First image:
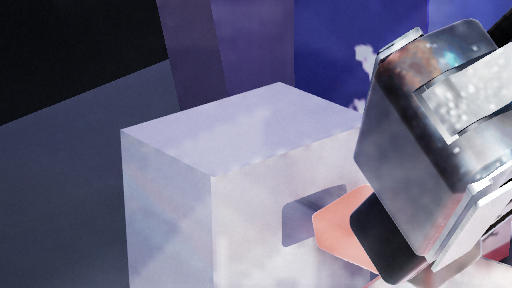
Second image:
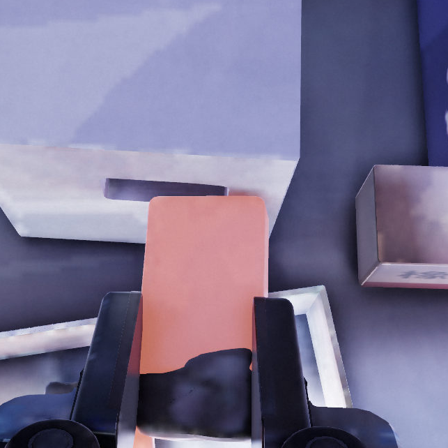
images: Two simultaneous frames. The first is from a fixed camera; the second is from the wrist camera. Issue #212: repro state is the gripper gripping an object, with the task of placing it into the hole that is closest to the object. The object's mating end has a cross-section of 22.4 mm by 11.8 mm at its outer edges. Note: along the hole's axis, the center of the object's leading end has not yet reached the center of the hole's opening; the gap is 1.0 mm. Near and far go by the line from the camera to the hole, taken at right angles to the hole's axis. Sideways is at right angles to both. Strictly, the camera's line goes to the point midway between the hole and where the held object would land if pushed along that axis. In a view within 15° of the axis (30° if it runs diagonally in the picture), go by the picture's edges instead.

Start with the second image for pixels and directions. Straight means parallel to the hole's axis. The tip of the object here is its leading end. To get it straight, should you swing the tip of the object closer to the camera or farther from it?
closer
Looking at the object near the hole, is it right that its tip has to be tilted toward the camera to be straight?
Yes
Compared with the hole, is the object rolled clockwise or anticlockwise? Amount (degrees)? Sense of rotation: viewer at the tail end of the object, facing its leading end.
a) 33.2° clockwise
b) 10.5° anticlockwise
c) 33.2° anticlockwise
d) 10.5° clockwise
b
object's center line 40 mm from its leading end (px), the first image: (448, 256)
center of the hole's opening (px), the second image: (165, 192)
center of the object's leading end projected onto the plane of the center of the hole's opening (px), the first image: (337, 212)
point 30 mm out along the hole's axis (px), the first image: (393, 253)
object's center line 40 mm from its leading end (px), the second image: (199, 420)
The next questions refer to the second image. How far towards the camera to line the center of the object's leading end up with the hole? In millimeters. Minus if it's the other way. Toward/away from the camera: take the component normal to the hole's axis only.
1.9
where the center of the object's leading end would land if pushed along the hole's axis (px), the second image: (210, 198)
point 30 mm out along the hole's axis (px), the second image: (152, 352)
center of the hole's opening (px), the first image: (314, 214)
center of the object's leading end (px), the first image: (340, 213)
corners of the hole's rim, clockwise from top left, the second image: (98, 177), (229, 185), (226, 206), (104, 199)
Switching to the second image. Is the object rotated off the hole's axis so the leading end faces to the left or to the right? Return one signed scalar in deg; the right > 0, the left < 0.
-0.2
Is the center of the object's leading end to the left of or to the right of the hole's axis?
right
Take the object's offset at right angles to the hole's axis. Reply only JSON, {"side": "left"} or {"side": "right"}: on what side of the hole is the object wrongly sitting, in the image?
{"side": "right"}
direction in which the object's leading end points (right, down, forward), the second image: [0.04, -0.89, 0.45]
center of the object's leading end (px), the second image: (209, 203)
